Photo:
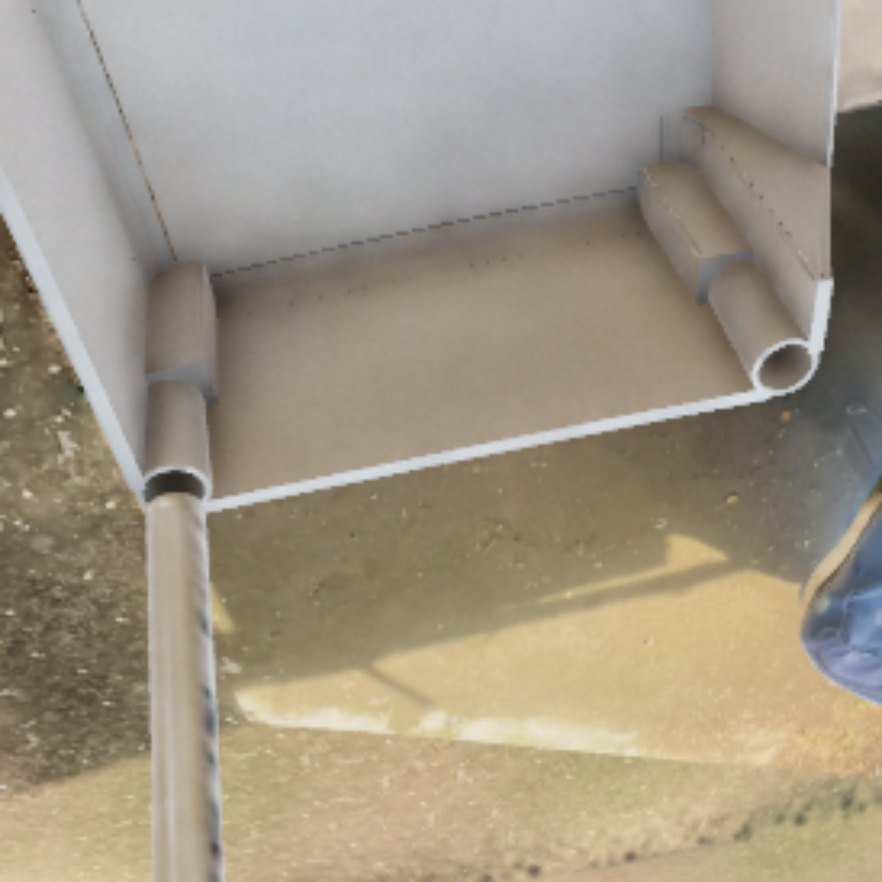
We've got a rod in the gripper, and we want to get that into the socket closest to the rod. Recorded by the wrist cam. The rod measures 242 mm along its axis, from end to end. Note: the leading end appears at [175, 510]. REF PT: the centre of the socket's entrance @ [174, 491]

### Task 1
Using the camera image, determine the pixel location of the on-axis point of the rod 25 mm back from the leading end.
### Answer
[179, 596]

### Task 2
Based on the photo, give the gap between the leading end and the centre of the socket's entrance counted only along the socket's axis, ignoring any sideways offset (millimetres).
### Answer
3

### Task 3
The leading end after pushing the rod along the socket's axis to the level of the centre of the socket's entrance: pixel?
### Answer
[175, 502]

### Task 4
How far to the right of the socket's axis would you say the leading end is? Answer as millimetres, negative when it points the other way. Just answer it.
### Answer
0

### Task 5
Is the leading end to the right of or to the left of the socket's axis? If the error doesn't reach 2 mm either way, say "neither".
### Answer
neither

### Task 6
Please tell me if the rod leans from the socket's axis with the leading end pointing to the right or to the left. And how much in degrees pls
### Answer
1 deg right

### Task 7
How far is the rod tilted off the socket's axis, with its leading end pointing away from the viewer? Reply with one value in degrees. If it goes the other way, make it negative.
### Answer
-4

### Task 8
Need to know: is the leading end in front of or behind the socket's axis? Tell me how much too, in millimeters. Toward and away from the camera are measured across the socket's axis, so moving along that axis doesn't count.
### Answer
4 mm behind

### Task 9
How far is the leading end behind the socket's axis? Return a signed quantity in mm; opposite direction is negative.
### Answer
4
